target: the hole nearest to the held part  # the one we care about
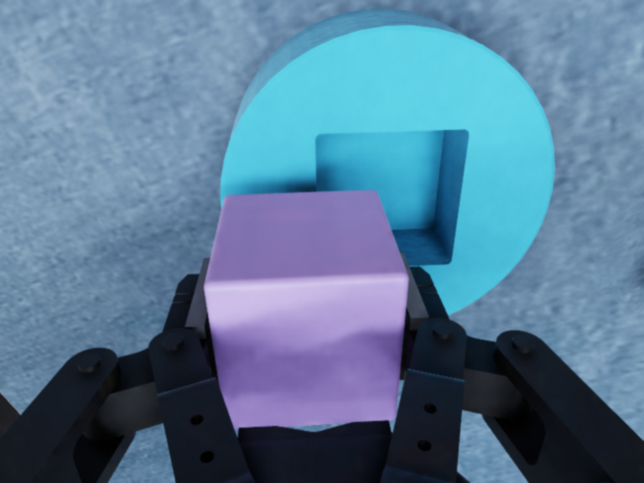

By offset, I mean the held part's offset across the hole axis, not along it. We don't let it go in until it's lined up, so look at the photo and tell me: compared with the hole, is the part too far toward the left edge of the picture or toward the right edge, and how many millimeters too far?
Toward the left edge, 34.4 mm

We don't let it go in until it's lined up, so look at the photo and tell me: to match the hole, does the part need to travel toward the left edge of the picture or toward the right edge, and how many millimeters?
Toward the right edge, 34.4 mm

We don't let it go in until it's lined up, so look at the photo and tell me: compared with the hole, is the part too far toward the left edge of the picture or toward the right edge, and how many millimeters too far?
Toward the left edge, 34.4 mm

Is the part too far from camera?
Yes

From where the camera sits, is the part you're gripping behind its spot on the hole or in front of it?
Behind

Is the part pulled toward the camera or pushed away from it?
pushed
